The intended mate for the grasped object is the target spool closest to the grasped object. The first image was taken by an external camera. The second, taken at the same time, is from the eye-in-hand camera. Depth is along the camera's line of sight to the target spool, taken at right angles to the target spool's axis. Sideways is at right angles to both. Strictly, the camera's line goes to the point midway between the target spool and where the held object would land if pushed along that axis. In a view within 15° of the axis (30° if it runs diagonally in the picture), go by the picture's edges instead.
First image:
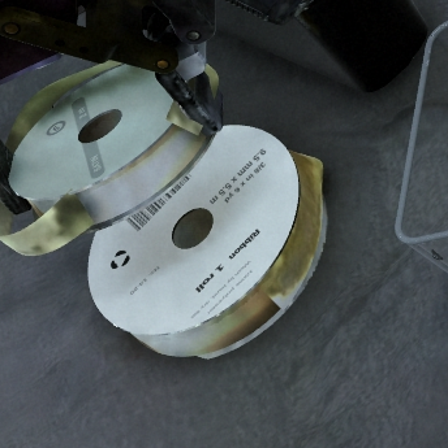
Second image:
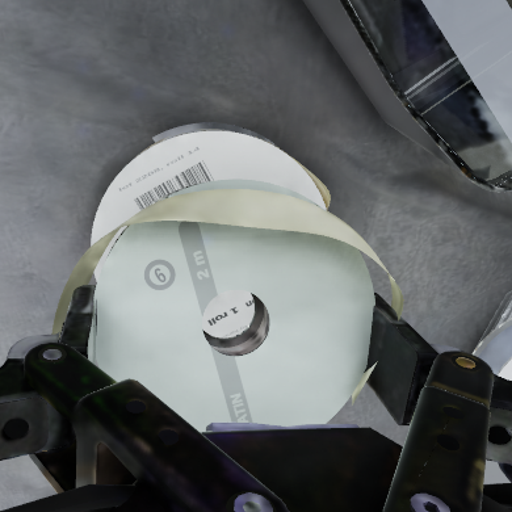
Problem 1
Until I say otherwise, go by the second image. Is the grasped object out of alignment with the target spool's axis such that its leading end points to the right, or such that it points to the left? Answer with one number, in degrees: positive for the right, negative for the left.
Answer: -6
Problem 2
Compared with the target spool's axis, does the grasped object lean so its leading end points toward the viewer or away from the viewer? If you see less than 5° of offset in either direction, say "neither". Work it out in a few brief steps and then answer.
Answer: Leading end at (224, 308)
30 mm back along its center line: (242, 332)
If it were straight, that would be at (239, 360)
The difference has a component of 23.4 px toward the viewer
At about 3.14 px/mm, that's 23.4 / 3.14 = 7.5 mm
Its tail end leans asin(7.5 / 30) = 14° that way, so its leading end points away from the viewer
=> away
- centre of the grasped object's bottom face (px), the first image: (126, 164)
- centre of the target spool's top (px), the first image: (191, 228)
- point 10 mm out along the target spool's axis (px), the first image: (177, 214)
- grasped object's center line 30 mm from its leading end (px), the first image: (85, 106)
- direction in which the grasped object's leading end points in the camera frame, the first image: [0.50, 0.73, 0.47]
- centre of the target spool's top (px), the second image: (211, 254)
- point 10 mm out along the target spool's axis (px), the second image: (214, 263)
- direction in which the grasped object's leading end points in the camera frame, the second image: [-0.07, -0.11, 0.99]
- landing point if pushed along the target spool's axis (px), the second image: (209, 255)
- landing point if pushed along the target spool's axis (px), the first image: (189, 229)
